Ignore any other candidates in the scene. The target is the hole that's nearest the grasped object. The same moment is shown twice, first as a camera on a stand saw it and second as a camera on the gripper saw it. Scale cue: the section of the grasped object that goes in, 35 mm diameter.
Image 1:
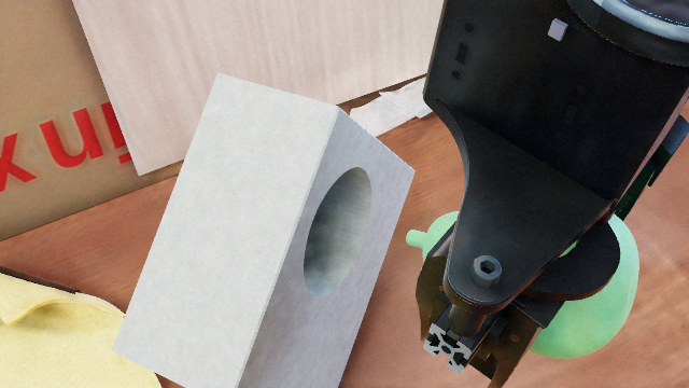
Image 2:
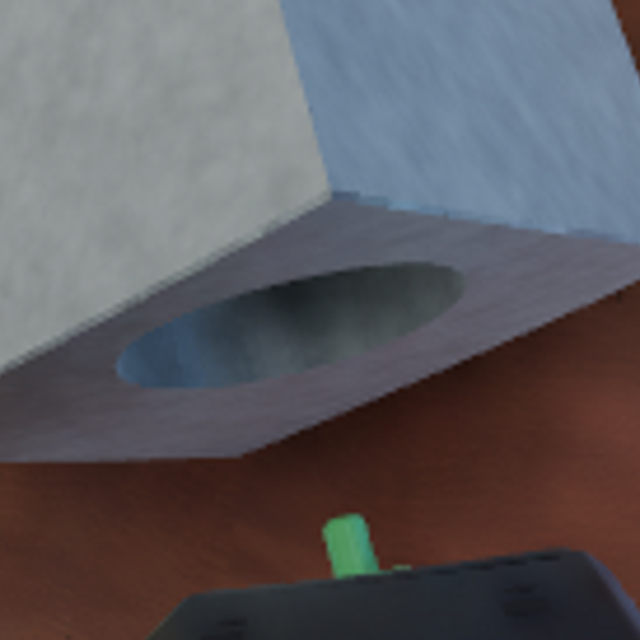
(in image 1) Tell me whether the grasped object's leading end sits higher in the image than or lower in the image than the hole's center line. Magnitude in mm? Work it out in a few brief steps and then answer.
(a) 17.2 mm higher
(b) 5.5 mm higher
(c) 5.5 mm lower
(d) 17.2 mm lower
Leading end at (408, 236), hole at (339, 233)
Gap along the axis ≈ 22.8 mm
Pushed straight in, it lands at (337, 212)
Its miss has a component of 18.8 px up in the image
Scale that way ≈ 3.41 px/mm
Offset = 18.8 / 3.41 = 5.5 mm
So: b

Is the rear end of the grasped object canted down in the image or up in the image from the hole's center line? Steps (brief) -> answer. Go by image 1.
Leading end at (408, 236)
50 mm back along its center line: (588, 283)
If it were straight, that would be at (586, 297)
The difference has a component of 12.8 px up in the image
At about 4.0 px/mm, that's 12.8 / 4.0 = 3.2 mm
Its rear end leans asin(3.2 / 50) = 4° that way, so its leading end points down in the image
So: up

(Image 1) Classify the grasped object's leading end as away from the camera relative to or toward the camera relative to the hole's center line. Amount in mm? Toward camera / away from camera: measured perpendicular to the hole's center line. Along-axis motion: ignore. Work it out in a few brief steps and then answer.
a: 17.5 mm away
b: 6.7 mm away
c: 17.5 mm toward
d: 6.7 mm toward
Image 1: leading end at (408, 236), hole at (339, 233)
Image 2: leading end at (341, 519), hole at (292, 332)
Let g be the gap along the axis, d the offset away from image 1's camera, and s the offset downward in image 1
s ≈ -5.5 mm
In image 1 it looks 18.3 mm out along the axis: 0.92 g + 0.4 d + 0.01 s = 18.3
In image 2 it looks -0.2 mm across the axis (right is positive): 0.65 d - 0.76 s = -0.2
Solving: g = 22.9 mm, d = -6.7 mm
So: d

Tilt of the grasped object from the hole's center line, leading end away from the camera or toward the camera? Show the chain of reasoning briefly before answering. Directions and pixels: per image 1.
If it were straight, the grasped object would be seen about 71° from end-on
It's seen about 67° from end-on
Its rear end leans 71 - 67 = 4° toward the camera, so its leading end points away from the camera
So: away

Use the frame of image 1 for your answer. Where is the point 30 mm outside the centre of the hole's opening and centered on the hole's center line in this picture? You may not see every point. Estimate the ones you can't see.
(431, 265)

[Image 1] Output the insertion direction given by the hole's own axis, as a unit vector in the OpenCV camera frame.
[-0.87, -0.28, 0.41]

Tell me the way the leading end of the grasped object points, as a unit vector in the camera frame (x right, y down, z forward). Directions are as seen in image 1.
[-0.85, -0.21, 0.48]

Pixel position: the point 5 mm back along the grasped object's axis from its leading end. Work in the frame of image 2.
(354, 564)

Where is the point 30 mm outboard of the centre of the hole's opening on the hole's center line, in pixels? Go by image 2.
(363, 590)

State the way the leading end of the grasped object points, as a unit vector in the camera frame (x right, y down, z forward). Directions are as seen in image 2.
[-0.27, -0.81, 0.52]

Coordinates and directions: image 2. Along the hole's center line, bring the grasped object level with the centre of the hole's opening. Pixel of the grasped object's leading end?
(285, 312)

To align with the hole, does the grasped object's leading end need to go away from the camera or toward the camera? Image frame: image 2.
away

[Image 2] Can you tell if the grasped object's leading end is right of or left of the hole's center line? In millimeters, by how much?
left, 0.2 mm
